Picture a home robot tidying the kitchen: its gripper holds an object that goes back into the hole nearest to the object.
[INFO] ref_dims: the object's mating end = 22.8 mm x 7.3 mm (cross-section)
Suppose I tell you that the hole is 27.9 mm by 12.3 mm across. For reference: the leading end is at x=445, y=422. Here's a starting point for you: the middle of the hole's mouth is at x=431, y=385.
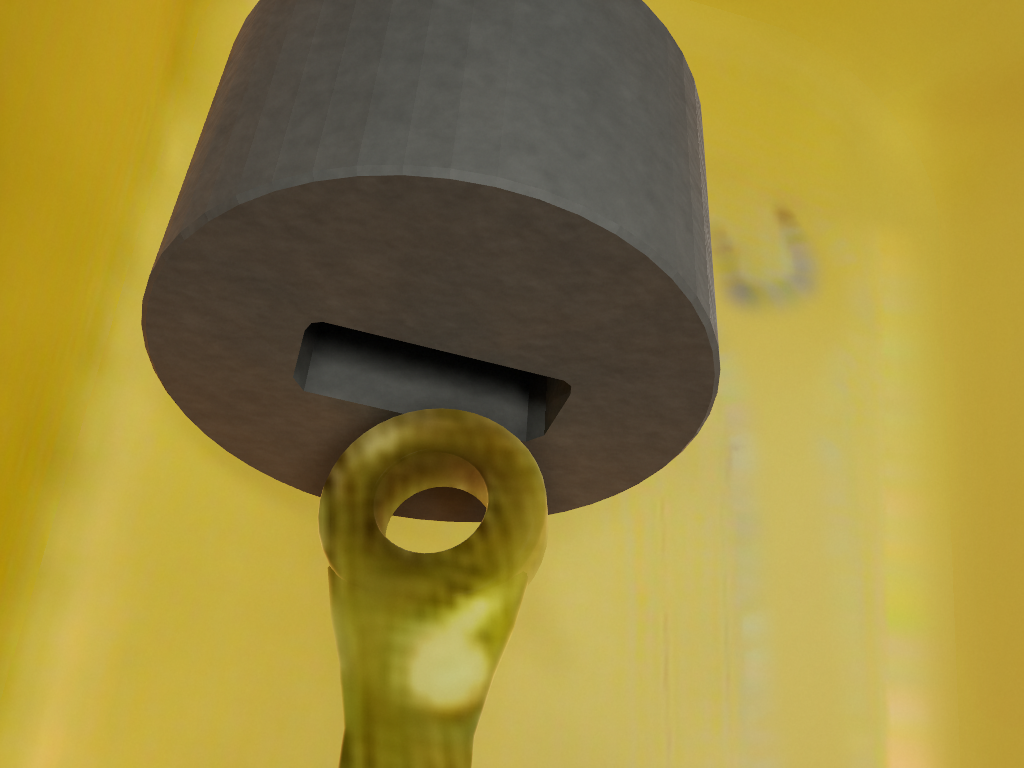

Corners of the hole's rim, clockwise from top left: x=307, y=318, x=577, y=383, x=538, y=444, x=290, y=387
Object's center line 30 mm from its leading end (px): x=414, y=698
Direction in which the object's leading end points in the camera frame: [0.06, -0.81, 0.58]
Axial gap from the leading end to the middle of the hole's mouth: 1 mm
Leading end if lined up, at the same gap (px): x=430, y=394
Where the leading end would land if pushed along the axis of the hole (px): x=446, y=413

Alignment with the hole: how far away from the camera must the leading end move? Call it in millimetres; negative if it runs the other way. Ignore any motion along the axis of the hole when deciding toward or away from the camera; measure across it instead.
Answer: -5

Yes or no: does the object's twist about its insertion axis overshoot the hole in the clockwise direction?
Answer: No

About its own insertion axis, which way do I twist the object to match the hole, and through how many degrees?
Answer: Clockwise, through 22 degrees.

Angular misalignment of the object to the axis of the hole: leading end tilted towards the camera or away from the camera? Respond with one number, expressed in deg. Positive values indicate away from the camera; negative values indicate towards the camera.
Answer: -1

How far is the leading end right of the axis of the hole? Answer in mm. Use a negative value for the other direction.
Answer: 2

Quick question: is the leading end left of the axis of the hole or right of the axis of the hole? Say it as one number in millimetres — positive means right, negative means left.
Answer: 2
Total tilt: 1°
